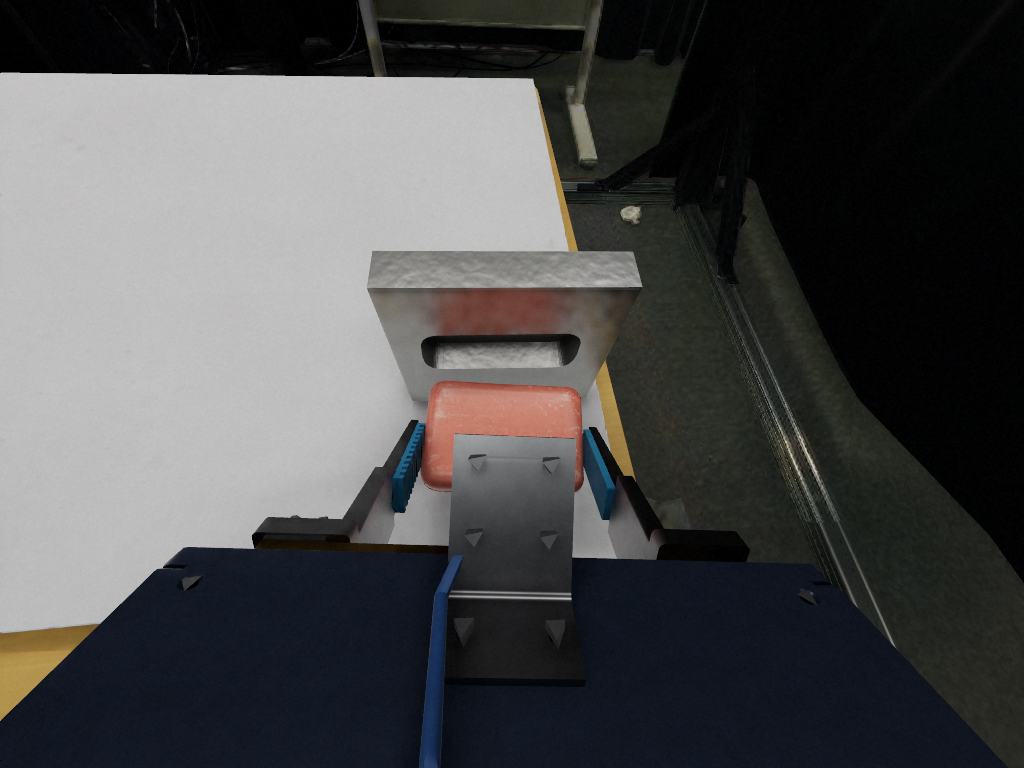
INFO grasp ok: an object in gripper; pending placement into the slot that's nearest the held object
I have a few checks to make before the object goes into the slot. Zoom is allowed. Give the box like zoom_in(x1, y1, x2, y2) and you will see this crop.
zoom_in(370, 250, 660, 540)
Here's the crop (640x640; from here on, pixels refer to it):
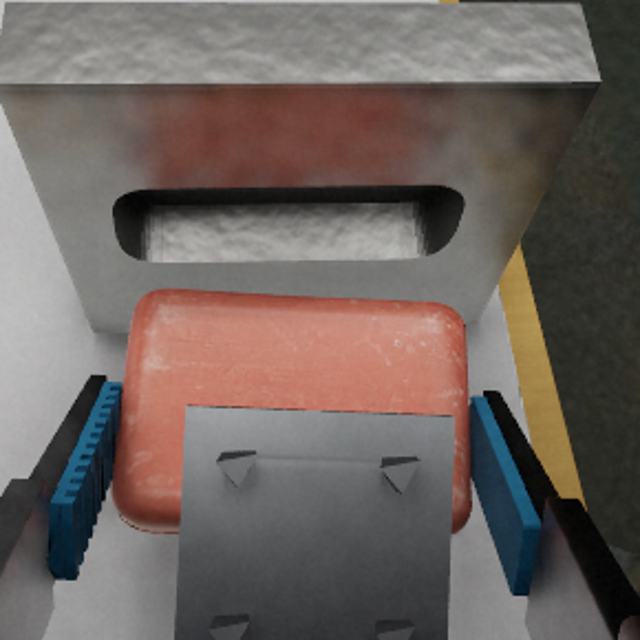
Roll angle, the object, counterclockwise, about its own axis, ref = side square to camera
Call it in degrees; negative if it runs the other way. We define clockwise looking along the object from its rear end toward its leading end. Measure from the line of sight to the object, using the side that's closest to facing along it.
-1
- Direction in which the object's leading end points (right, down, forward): [0.03, -0.92, 0.38]
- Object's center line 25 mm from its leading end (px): (294, 405)
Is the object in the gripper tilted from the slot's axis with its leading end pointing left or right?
Right
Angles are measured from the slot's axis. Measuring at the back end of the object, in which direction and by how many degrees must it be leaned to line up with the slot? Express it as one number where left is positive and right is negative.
-5°
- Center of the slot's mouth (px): (289, 226)
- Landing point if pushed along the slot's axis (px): (296, 252)
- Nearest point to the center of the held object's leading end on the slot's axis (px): (291, 281)
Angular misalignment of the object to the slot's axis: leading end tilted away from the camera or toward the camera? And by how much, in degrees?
Toward, 5°
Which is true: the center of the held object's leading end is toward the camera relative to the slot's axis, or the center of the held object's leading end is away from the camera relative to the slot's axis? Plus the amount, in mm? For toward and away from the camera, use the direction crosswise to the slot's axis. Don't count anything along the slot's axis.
Away, 12.3 mm
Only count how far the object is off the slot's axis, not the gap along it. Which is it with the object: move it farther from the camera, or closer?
Move it closer to the camera, 12.3 mm.
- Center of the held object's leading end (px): (298, 305)
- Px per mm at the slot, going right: 4.2
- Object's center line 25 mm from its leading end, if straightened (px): (303, 402)
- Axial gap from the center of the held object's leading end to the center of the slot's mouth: 14.9 mm
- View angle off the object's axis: 68°
